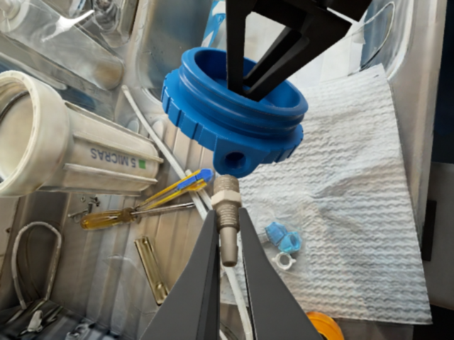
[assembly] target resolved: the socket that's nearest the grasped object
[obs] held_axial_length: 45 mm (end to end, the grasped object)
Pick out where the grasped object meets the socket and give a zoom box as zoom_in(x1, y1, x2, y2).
zoom_in(150, 90, 320, 260)
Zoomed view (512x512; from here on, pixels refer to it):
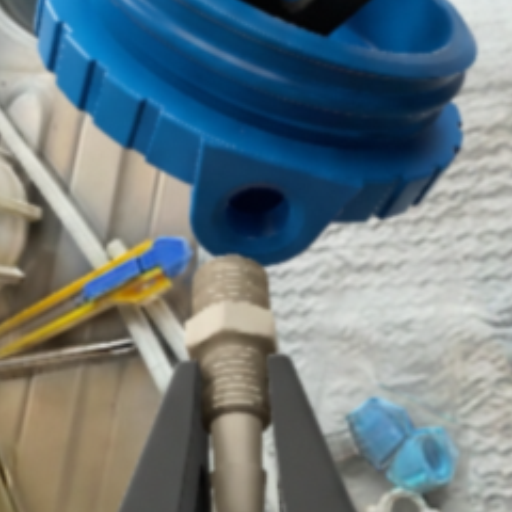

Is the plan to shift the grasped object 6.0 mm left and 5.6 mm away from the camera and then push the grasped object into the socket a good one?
No. That move goes the wrong way. Swing the grasped object's back end 5 deg toward the camera, pivoting on its leading end. Move the grasped object 6.0 mm right and 5.6 mm away from the camera. Then guide it straight in.
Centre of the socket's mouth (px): [258, 219]
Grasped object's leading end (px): [230, 278]
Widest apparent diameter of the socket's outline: 84 px
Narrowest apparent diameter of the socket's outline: 65 px
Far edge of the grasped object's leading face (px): [232, 302]
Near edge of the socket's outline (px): [256, 185]
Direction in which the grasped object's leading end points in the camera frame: [-0.03, -0.72, 0.69]
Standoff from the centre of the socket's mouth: 22.5 mm
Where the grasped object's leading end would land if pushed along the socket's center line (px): [226, 200]
